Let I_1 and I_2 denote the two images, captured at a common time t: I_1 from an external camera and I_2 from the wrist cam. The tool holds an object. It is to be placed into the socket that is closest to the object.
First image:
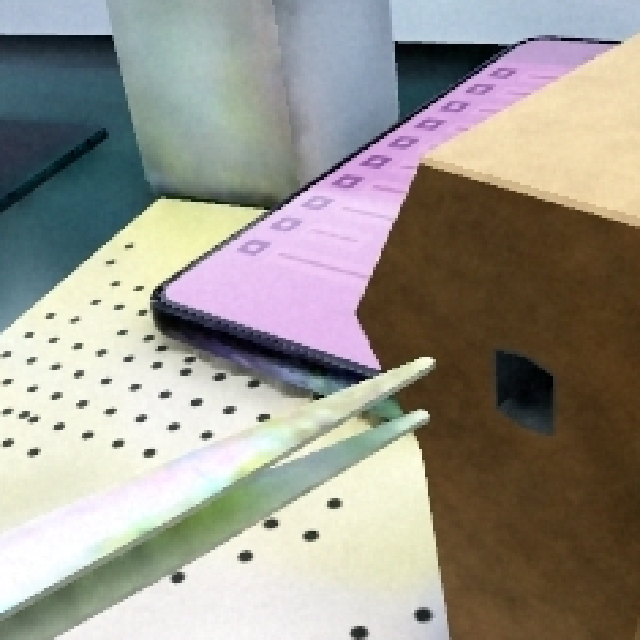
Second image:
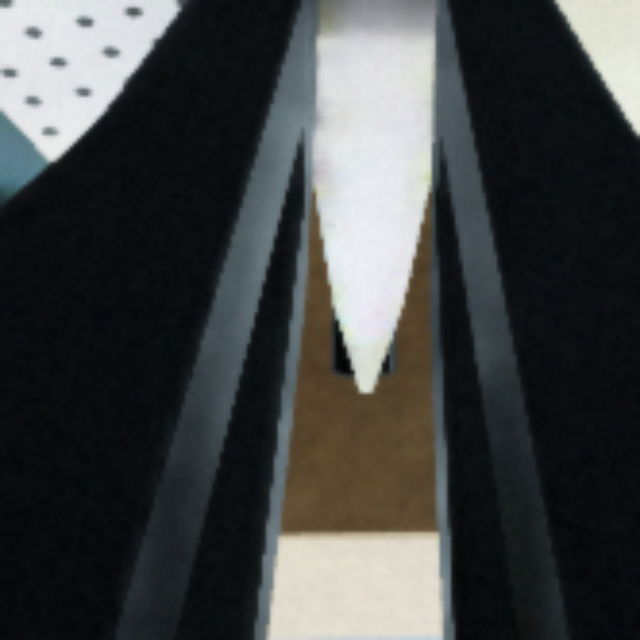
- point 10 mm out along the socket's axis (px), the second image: x=365, y=301
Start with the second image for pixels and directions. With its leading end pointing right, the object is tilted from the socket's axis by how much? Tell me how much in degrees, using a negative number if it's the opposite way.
0
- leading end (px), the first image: x=427, y=388
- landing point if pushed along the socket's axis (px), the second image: x=364, y=408
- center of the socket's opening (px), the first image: x=523, y=391
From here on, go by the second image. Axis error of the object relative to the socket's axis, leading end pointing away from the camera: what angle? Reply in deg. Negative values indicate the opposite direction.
9
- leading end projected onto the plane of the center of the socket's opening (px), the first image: x=522, y=325
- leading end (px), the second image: x=366, y=361
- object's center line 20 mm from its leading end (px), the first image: x=250, y=475
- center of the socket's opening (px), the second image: x=363, y=341
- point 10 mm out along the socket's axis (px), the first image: x=450, y=442
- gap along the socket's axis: 12.2 mm
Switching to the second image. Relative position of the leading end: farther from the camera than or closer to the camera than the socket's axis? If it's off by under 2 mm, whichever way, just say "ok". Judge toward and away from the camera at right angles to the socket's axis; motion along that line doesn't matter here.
closer
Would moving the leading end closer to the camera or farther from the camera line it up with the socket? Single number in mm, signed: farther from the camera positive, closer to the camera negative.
7.6
